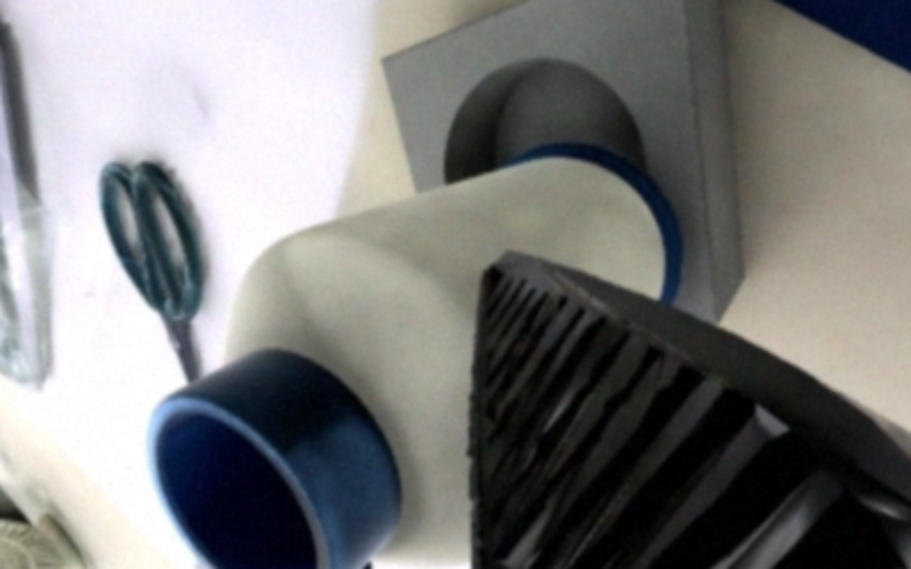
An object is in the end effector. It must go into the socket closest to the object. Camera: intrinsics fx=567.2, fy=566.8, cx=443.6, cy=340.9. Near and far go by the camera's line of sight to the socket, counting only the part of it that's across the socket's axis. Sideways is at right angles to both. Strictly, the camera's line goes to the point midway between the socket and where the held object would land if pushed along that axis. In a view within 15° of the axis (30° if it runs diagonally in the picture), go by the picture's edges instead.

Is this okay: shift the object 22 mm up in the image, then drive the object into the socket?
Not yet. Tilt the object's rear end 6° away from the camera, pivoting on its leading end. Then make that move, and guide it straight in.
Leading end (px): (566, 257)
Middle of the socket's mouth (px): (535, 180)
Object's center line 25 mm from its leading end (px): (530, 285)
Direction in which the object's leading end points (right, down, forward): [0.49, -0.37, 0.79]
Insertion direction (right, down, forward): [0.57, -0.41, 0.71]
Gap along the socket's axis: 5 mm
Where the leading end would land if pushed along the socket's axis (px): (574, 251)
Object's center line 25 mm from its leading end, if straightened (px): (521, 290)
